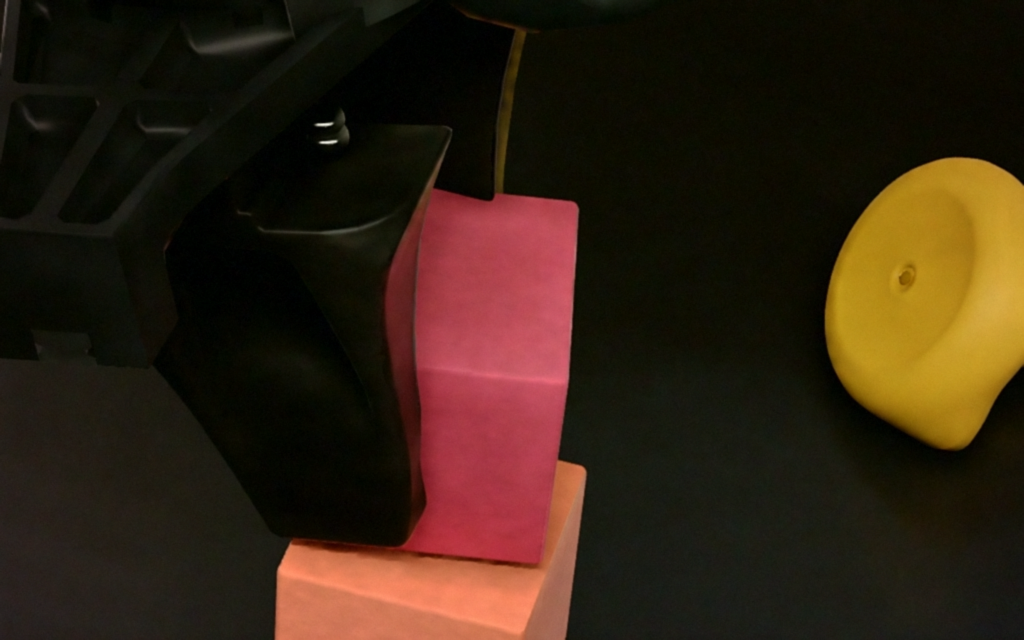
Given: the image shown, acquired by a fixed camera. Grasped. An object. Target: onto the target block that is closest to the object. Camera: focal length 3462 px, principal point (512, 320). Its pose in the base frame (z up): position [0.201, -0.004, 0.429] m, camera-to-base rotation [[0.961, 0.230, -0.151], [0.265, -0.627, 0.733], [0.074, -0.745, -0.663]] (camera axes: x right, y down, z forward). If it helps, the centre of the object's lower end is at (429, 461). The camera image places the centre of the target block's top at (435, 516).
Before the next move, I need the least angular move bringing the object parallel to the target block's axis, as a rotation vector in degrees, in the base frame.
[0, 0, 0]

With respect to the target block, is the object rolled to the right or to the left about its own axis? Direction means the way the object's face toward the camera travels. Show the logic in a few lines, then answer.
Across its bottom, its midline runs from (306, 449) to (552, 474)
Matched to the target block, that would run from (311, 433) to (548, 490)
So it's rolled about 11° to the right
So: right

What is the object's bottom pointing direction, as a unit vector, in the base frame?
[0.01, 0.01, -1.00]

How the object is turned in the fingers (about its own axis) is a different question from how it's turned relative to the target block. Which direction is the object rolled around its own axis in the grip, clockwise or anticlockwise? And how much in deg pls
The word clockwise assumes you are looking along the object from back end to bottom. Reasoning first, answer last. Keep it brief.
Across its bottom, its midline runs from (306, 449) to (552, 474)
Square in the fingers, that would run from (311, 432) to (548, 491)
So it's rolled about 11° anticlockwise
So: 11° anticlockwise

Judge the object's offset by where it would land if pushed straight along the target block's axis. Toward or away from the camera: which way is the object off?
Away from the camera

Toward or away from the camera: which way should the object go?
Toward the camera

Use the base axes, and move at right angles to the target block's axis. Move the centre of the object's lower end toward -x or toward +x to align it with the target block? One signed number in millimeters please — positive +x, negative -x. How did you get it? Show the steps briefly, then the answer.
Move to the right ≈ 1.5 mm, along [0.97, 0.23, 0.00]
Move away from the viewer ≈ -8.2 mm, along [-0.23, 0.97, 0.00]
x: 1.5 × 0.97 + -8.2 × -0.23 = 3.3 mm
So: 3.3

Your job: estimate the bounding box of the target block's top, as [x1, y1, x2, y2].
[274, 405, 590, 635]

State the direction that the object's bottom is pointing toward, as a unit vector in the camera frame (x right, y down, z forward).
[-0.06, 0.74, 0.67]

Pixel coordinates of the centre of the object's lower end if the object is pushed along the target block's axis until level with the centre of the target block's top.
(428, 474)

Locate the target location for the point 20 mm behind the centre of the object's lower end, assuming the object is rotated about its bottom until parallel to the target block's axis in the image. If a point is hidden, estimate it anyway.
(437, 356)

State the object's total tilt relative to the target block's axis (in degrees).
1
